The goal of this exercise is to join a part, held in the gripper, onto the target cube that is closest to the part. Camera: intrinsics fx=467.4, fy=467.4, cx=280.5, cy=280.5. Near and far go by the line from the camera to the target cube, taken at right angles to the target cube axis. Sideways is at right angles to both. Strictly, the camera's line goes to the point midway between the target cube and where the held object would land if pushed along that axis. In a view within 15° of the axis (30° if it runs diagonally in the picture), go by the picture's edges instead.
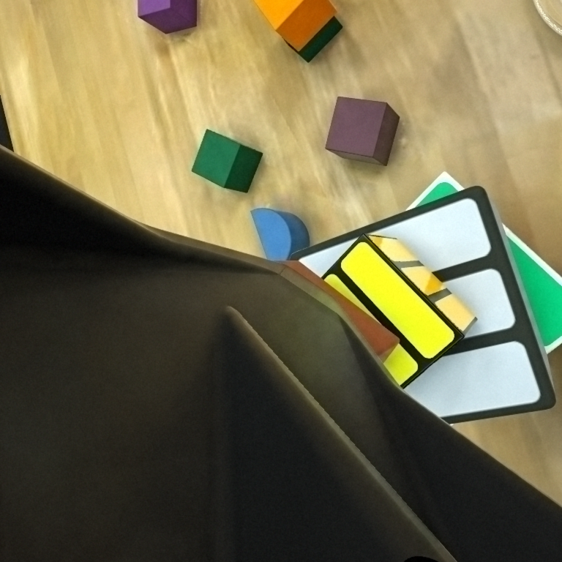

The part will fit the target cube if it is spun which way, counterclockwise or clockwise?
clockwise

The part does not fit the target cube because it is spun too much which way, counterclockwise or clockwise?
counterclockwise

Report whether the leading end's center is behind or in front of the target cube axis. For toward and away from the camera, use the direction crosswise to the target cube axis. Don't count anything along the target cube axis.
behind

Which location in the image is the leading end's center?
(312, 348)

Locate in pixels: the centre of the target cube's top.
(362, 329)

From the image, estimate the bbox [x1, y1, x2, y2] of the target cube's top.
[276, 231, 466, 424]

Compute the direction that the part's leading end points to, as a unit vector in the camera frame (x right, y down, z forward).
[0.45, -0.03, 0.89]

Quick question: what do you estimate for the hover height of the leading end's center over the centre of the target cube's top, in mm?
9 mm

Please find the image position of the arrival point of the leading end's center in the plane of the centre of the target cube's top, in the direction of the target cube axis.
(328, 341)

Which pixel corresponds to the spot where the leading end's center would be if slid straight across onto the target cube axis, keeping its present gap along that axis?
(348, 335)
